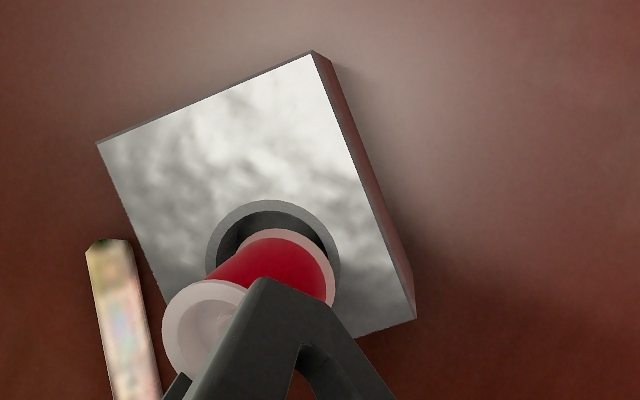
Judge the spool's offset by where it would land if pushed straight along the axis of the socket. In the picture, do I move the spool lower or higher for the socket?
Move it higher in the picture.
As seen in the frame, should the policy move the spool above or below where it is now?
Above
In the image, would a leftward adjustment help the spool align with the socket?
Yes
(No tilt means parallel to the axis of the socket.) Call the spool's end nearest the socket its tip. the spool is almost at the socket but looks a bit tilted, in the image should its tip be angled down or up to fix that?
its tip should be angled down.
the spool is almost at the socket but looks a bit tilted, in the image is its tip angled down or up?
its tip is angled up.
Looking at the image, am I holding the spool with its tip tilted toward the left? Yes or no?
No
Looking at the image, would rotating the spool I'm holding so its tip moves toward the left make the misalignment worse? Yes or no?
No
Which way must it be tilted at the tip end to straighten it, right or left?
left
